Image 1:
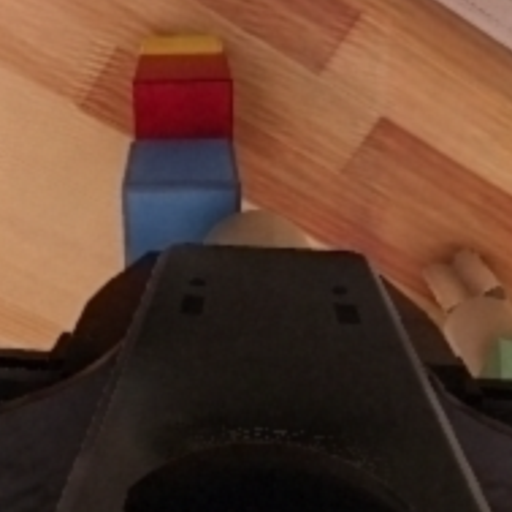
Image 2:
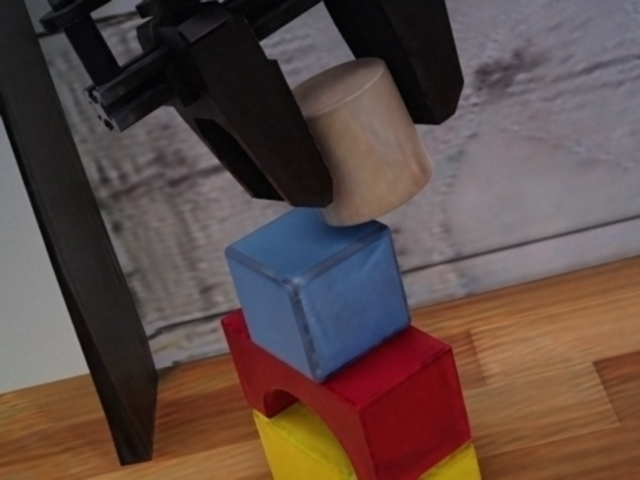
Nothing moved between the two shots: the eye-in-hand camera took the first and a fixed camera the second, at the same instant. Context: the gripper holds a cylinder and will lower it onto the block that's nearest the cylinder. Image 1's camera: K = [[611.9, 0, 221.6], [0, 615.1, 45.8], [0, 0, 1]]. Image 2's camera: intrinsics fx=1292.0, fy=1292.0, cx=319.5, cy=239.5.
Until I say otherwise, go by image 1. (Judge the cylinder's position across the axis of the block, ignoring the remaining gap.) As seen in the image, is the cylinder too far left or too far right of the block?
Too far right
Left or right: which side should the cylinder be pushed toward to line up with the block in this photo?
left
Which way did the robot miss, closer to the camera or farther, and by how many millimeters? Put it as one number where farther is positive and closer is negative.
+7.9 mm
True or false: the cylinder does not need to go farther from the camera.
True
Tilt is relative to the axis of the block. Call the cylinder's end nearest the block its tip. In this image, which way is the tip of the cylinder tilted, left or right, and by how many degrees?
Right, 5 degrees
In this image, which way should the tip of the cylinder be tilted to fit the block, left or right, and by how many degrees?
Left, 5 degrees
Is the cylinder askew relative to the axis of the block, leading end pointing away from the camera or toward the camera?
Away
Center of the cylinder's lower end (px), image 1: (256,265)
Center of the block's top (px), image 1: (182,237)
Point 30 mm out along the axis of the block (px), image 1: (182,318)
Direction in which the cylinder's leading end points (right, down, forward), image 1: [0.05, -0.07, 1.00]
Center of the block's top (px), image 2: (304,235)
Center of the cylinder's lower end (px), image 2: (377,193)
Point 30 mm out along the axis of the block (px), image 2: (273,123)
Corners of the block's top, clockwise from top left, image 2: (220,247), (318,191), (391,223), (289,285)
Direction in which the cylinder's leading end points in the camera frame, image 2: [0.42, 0.82, 0.38]
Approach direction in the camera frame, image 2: [0.23, 0.84, 0.50]
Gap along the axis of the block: 4.0 mm
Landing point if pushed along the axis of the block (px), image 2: (380,207)
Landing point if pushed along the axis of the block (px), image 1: (254,256)
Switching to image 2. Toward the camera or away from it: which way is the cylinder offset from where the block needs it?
Away
